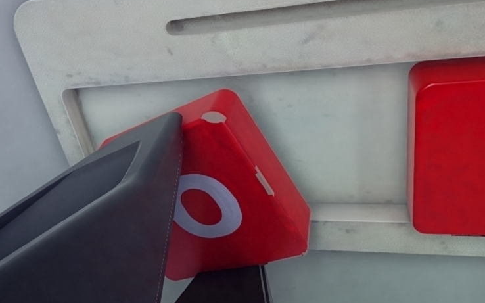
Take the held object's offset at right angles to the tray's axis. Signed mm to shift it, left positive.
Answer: -4.0 mm

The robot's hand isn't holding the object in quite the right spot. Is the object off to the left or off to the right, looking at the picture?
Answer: It's off to the left.

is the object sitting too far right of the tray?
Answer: no

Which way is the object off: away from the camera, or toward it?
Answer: away

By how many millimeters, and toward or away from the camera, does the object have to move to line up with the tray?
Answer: 3.5 mm toward the camera.

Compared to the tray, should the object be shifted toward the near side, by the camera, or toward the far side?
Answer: Toward the near side, 3.5 mm.

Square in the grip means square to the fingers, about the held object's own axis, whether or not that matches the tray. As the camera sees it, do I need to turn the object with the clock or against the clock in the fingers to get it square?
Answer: with

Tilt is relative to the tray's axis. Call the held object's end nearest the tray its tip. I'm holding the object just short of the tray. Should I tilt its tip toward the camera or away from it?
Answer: Away from the camera.

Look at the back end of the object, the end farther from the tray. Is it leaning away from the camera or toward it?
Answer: Away

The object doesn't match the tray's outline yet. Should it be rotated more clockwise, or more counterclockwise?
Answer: It should be rotated more clockwise.
